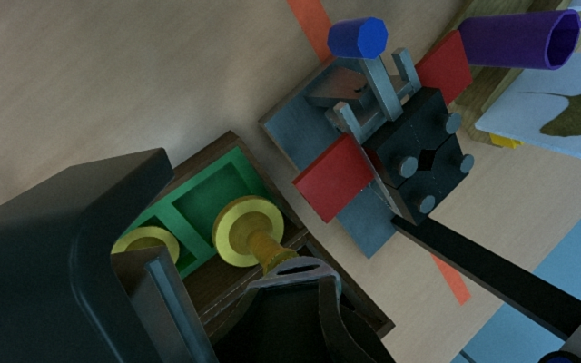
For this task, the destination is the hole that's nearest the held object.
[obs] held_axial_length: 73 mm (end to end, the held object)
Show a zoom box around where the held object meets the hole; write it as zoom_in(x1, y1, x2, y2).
zoom_in(100, 110, 310, 320)
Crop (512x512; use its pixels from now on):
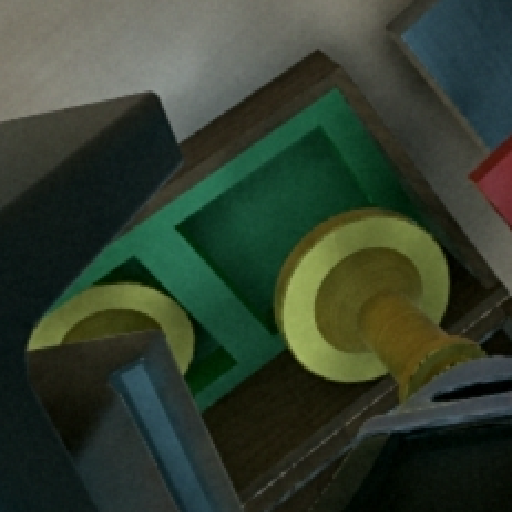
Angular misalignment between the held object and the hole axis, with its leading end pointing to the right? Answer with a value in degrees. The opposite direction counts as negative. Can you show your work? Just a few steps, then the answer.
Leading end at [360, 290]
30 mm back along its center line: [414, 349]
If it were straight, that would be at [411, 362]
The difference has a component of 4.1 px to the right
At about 4.89 px/mm, that's 4.1 / 4.89 = 0.8 mm
Its back end leans asin(0.8 / 30) = 2° that way, so its leading end points to the left
Final answer: -2
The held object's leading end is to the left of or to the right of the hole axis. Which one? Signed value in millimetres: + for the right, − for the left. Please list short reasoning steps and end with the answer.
Leading end at [360, 290], hole at [295, 234]
Gap along the axis ≈ 33.4 mm
Pushed straight in, it lands at [317, 231]
Its miss has a component of 22.7 px to the right
Scale that way ≈ 3.82 px/mm
Offset = 22.7 / 3.82 = 5.9 mm
Final answer: +5.9
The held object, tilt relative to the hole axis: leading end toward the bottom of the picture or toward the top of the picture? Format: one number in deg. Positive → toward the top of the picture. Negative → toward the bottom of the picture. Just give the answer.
-5
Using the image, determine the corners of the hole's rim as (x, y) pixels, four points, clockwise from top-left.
[172, 226], [320, 122], [401, 241], [272, 338]
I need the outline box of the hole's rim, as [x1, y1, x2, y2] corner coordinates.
[172, 122, 401, 338]
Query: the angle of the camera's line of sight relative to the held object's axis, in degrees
32
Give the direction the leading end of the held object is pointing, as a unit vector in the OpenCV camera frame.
[-0.47, -0.26, 0.84]
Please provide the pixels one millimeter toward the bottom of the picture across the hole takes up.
3.4
